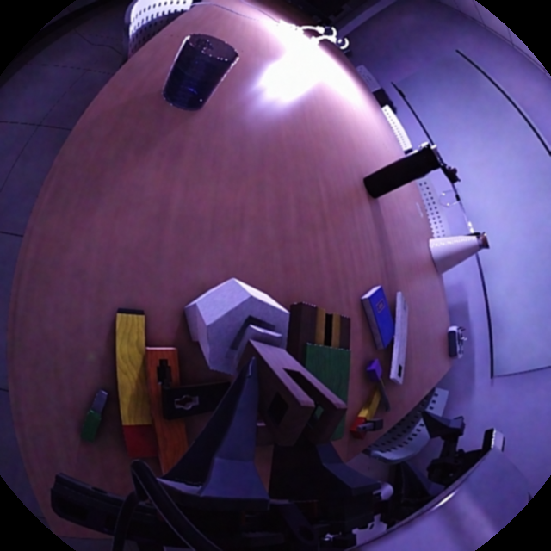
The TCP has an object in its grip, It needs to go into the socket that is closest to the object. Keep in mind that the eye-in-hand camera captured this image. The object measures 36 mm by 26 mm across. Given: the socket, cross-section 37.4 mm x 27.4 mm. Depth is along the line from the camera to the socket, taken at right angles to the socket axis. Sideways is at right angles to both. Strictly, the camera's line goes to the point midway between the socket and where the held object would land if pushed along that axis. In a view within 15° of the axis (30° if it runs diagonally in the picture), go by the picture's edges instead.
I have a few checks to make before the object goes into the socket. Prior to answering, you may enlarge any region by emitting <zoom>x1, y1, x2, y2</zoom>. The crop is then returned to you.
<zoom>120, 290, 370, 540</zoom>
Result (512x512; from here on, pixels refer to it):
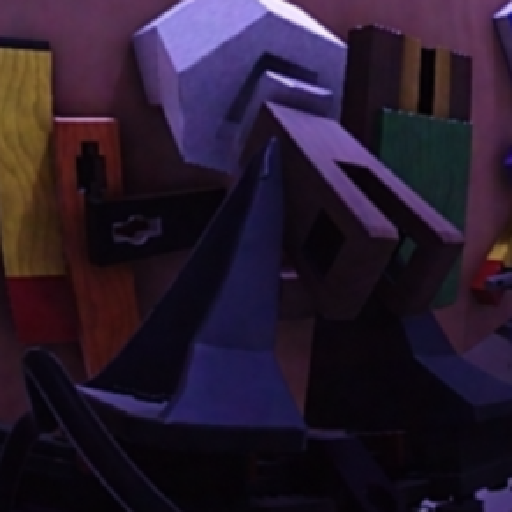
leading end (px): (277, 129)
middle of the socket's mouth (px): (267, 106)
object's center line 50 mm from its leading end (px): (339, 208)
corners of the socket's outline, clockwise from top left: (262, 50), (320, 74), (272, 153), (212, 137)
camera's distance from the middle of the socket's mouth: 17.6 cm
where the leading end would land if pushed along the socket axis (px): (258, 104)

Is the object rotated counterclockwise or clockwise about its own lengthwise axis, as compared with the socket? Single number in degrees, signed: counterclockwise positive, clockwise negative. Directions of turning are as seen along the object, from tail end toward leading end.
+5

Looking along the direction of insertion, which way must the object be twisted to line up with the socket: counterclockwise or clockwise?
clockwise

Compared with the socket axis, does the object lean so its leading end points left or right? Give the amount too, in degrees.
0°

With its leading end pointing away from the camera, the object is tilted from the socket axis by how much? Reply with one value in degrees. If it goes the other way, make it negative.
+13

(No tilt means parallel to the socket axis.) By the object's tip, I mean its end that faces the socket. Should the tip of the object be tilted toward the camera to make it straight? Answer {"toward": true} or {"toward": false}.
{"toward": true}

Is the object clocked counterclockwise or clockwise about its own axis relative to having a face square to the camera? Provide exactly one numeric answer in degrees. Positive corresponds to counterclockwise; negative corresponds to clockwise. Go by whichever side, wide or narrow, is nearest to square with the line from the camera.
+35

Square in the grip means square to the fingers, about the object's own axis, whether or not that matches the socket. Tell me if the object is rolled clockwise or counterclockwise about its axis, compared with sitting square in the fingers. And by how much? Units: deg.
counterclockwise, 5°

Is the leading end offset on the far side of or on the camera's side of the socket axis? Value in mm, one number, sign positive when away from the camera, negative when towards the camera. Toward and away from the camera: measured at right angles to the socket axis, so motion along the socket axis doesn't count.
-3.2

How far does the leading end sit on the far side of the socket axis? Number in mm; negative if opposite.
-3.2
